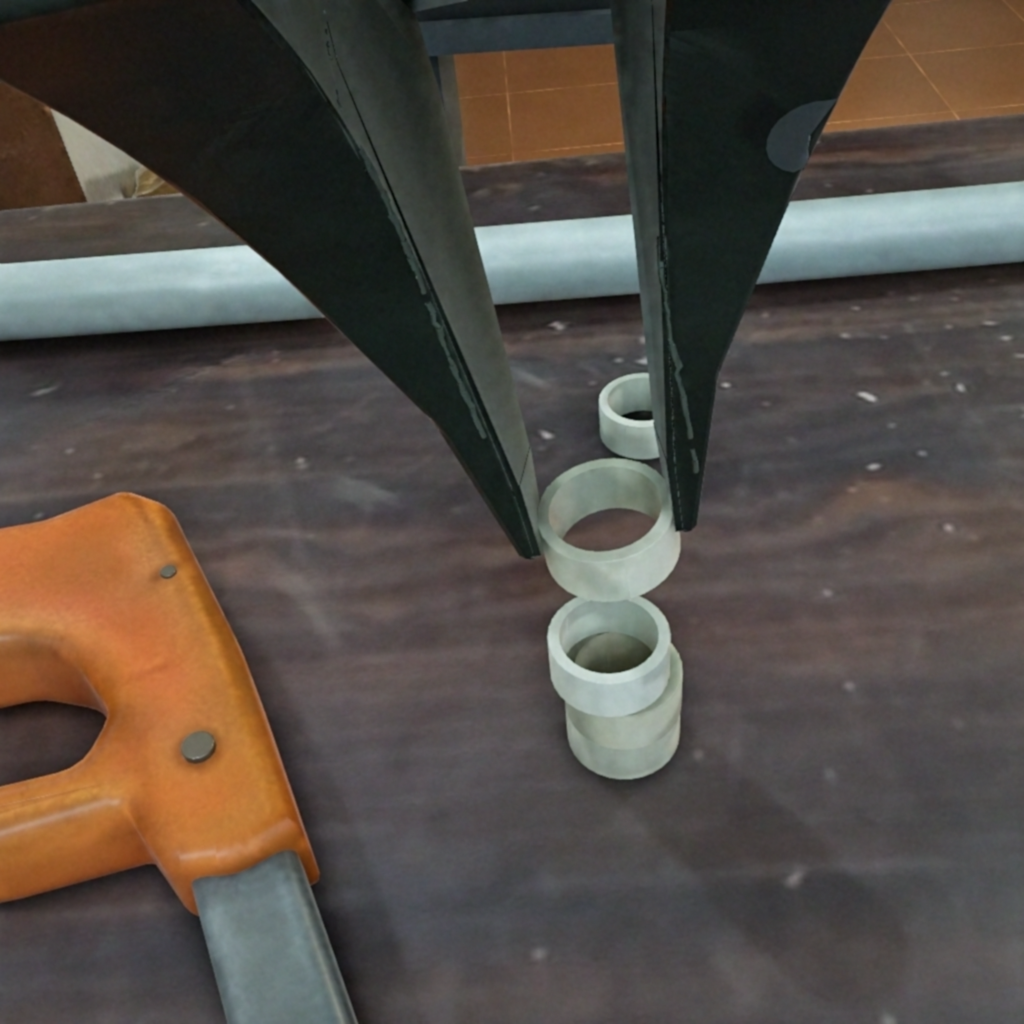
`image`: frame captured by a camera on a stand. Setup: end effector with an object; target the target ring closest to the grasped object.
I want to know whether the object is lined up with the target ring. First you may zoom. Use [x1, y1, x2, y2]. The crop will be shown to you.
[480, 440, 790, 750]
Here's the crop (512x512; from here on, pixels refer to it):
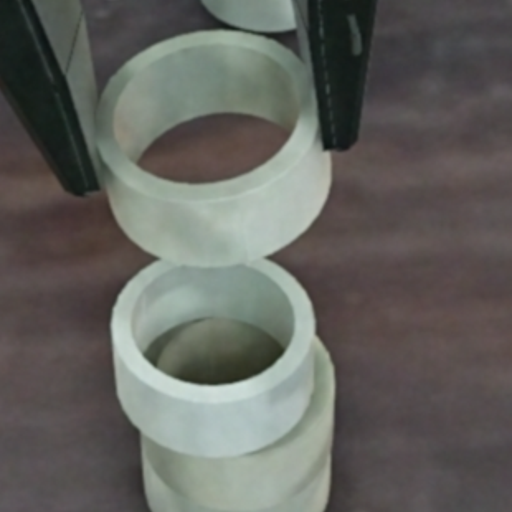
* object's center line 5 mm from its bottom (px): (212, 145)
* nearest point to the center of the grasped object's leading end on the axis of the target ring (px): (206, 167)
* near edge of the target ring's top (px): (214, 402)
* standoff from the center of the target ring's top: 23 mm
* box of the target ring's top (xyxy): [111, 245, 313, 402]
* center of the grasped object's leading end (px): (219, 179)
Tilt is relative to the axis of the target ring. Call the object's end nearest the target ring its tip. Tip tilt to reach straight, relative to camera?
5° toward the camera.
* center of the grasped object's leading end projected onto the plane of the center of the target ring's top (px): (223, 333)
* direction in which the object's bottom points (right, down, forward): [0.19, 0.66, 0.73]
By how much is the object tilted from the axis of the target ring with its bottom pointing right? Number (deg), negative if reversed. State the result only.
+6
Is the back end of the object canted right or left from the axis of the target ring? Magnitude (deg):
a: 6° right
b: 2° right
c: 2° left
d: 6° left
d
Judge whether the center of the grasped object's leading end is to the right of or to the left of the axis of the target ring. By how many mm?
right, 1 mm
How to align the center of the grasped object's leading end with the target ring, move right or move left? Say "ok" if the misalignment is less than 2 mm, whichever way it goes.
ok
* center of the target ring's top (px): (212, 321)
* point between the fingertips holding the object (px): (216, 181)
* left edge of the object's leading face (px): (109, 190)
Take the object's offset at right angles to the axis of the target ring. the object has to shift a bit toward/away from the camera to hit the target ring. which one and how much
away, 2 mm
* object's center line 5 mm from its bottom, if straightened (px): (218, 142)
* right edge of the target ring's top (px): (315, 318)
